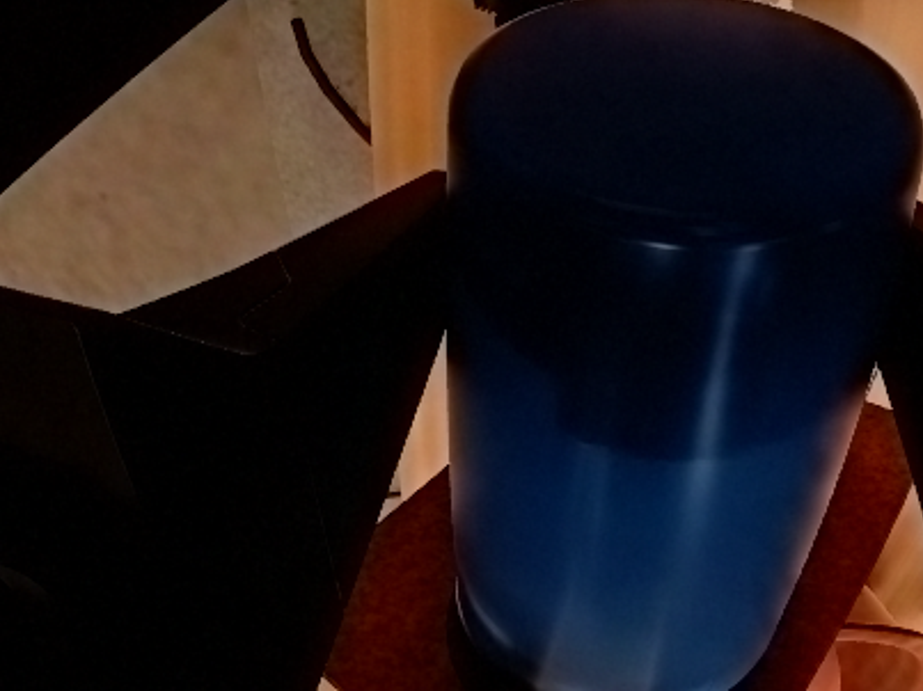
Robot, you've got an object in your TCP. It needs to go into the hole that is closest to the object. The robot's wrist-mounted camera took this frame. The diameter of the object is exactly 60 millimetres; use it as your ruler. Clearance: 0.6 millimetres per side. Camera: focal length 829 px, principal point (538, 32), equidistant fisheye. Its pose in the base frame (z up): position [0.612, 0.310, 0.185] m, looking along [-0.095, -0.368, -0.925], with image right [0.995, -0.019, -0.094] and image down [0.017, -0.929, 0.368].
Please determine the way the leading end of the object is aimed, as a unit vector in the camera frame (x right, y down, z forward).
[-0.01, 0.91, 0.42]
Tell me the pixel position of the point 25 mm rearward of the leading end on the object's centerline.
(633, 512)
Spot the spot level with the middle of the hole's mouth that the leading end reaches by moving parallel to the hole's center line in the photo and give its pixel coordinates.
(616, 619)
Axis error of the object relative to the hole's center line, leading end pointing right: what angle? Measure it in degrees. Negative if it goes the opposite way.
-2
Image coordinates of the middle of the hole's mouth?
(601, 619)
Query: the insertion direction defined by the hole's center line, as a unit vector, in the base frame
[-0.01, -1.00, 0.00]
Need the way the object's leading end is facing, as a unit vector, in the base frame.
[-0.03, -1.00, -0.05]
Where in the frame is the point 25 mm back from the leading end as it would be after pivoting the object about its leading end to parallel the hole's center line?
(629, 505)
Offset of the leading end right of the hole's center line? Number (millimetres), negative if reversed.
+2.8
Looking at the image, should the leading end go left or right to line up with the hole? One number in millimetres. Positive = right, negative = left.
-2.8
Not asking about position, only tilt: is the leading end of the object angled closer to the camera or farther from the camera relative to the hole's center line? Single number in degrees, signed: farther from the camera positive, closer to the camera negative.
+3
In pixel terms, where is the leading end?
(621, 579)
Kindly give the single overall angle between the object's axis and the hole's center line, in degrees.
3
